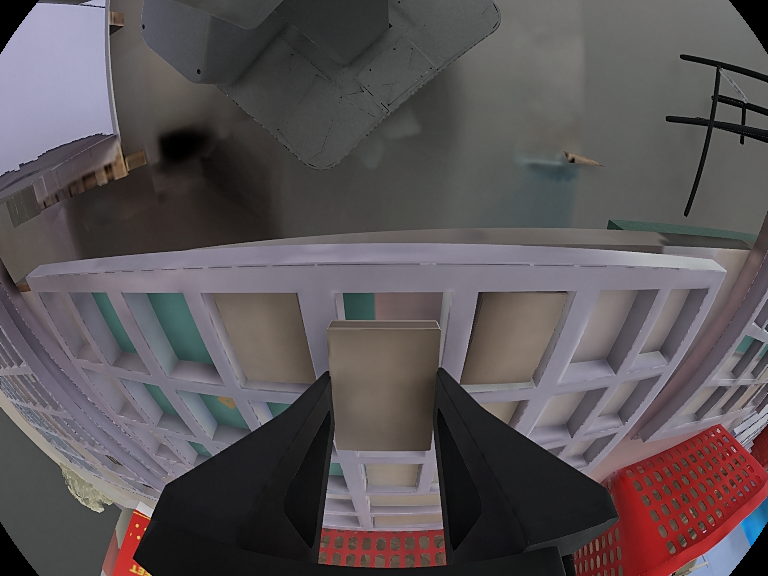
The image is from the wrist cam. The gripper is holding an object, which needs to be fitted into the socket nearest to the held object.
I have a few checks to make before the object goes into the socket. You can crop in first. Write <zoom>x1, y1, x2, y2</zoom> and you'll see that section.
<zoom>230, 240, 490, 500</zoom>
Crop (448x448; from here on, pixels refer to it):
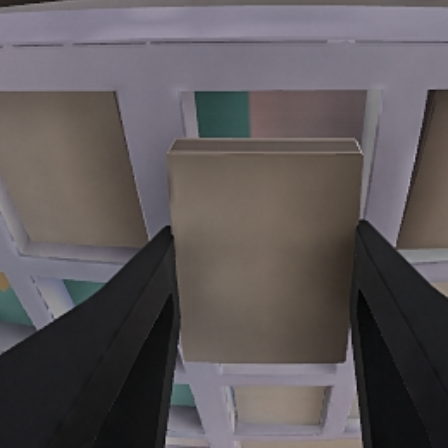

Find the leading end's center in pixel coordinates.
(265, 248)

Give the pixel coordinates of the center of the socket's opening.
(280, 193)

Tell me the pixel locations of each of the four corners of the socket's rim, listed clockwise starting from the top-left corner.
(179, 89), (382, 89), (355, 267), (204, 267)

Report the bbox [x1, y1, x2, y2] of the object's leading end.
[174, 136, 356, 337]

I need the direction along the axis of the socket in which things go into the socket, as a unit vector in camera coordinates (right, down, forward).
[0.02, -0.54, 0.84]

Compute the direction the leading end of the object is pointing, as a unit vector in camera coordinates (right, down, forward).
[0.01, -0.21, 0.98]

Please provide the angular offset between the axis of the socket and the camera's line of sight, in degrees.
44°

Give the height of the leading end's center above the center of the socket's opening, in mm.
10.7 mm

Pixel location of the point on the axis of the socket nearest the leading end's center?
(280, 228)

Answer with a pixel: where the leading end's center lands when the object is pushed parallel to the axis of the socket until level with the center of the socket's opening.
(265, 214)

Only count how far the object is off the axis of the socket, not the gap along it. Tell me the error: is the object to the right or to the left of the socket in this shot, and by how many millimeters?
To the left, 3.4 millimeters

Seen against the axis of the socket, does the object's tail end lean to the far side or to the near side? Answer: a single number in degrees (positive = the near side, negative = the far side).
20

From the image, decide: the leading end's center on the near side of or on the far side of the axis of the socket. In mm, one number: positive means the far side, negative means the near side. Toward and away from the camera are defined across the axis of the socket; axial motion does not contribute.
7.0

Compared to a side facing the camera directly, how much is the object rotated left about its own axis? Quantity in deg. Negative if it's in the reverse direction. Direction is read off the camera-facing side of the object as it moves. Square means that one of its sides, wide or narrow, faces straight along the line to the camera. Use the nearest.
1

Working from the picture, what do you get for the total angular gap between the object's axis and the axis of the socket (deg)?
20°
